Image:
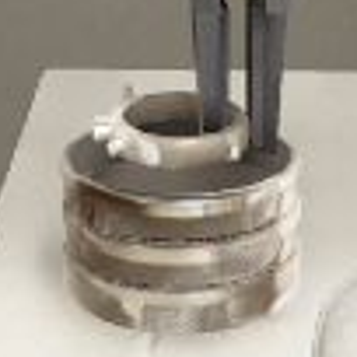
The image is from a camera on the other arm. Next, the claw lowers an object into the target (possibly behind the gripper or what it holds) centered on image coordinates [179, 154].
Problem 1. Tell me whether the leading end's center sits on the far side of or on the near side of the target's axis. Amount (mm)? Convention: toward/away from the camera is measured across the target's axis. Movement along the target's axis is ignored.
Unclear from this view: somewhere between 2.0 mm to the near side and 10.0 mm to the far side. I'd look again from closer, or from another side.
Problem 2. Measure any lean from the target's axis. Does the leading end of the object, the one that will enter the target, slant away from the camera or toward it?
away
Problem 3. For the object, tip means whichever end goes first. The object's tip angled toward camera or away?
away
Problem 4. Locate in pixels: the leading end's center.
[179, 144]
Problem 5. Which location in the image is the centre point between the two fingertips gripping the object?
[237, 141]
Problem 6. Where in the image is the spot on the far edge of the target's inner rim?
[179, 117]
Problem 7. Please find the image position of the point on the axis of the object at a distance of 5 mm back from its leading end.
[179, 127]
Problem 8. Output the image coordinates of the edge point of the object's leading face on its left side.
[110, 143]
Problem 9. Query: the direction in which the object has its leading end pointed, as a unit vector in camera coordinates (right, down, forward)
[0.00, 0.94, 0.34]
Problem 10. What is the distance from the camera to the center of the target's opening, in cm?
60.0 cm
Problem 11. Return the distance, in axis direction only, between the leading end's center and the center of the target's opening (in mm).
2.9
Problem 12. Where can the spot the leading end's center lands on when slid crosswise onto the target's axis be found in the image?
[179, 144]
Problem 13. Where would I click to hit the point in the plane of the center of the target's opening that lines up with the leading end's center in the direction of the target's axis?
[179, 153]
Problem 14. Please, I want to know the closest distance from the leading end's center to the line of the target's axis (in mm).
0.5
